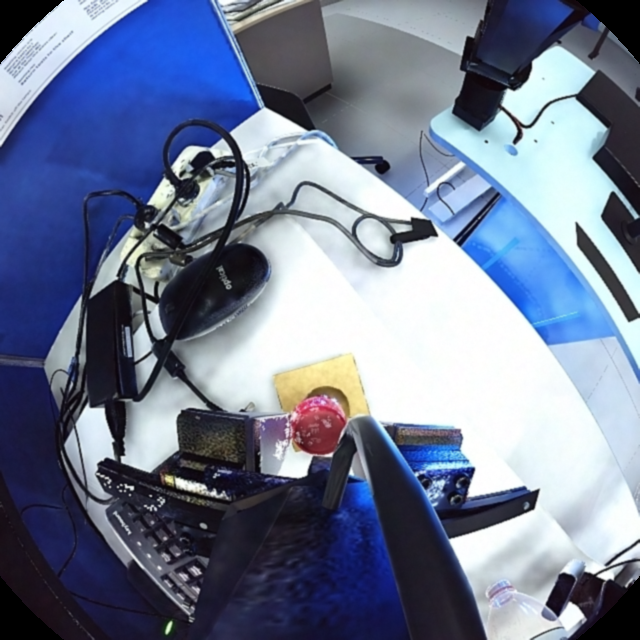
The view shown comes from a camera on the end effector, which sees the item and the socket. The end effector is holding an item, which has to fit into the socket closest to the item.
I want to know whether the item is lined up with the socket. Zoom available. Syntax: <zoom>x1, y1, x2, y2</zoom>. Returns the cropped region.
<zoom>270, 360, 380, 470</zoom>
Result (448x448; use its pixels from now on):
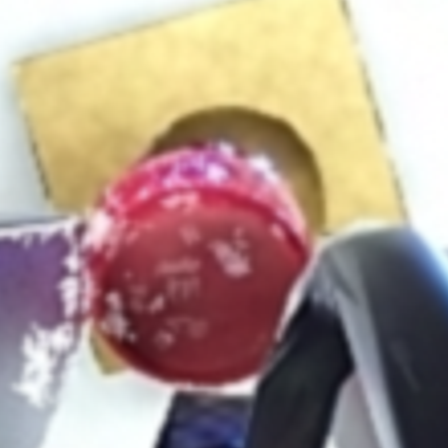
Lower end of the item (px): (196, 239)
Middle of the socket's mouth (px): (227, 203)
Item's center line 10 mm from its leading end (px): (196, 265)
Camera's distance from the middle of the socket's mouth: 20.5 cm
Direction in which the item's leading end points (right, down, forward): [0.00, -0.04, 1.00]
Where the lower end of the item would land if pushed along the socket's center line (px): (224, 204)
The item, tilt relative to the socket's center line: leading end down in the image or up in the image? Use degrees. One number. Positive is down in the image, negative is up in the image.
-11
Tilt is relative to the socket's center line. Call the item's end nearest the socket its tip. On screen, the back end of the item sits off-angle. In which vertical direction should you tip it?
Up
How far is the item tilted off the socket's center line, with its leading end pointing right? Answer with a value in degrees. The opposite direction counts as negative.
-8
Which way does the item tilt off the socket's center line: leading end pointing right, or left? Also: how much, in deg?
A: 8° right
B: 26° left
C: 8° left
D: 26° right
C
